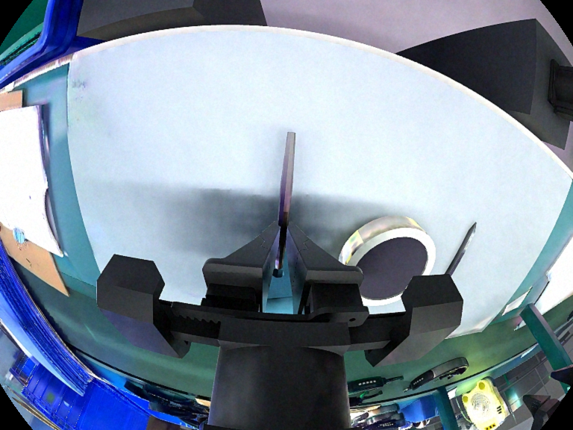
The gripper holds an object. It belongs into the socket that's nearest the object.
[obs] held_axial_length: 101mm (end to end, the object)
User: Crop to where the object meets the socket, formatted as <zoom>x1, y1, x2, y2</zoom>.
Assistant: <zoom>210, 210, 310, 310</zoom>
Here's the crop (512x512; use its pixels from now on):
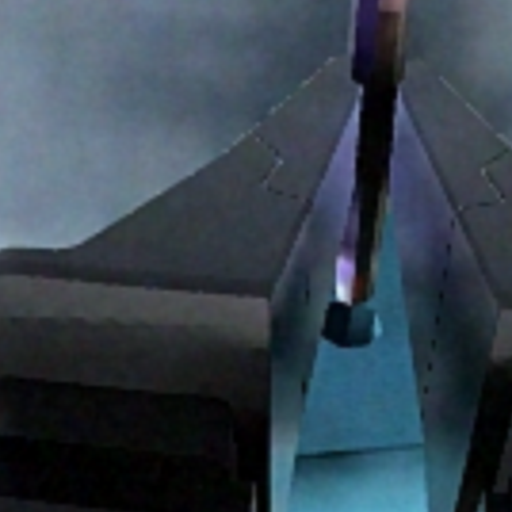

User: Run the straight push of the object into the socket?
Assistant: No. Tilt the object's tail end 4° right, pivoting on its leading end. Then push it straight in.
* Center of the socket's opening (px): (347, 324)
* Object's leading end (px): (354, 292)
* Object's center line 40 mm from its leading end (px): (375, 64)
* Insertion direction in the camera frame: [-0.15, 0.87, 0.46]
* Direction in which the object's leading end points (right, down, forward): [-0.09, 0.89, 0.44]
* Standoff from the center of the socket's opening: 6.8 mm
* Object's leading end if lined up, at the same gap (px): (352, 291)
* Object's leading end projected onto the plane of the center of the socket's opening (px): (348, 324)
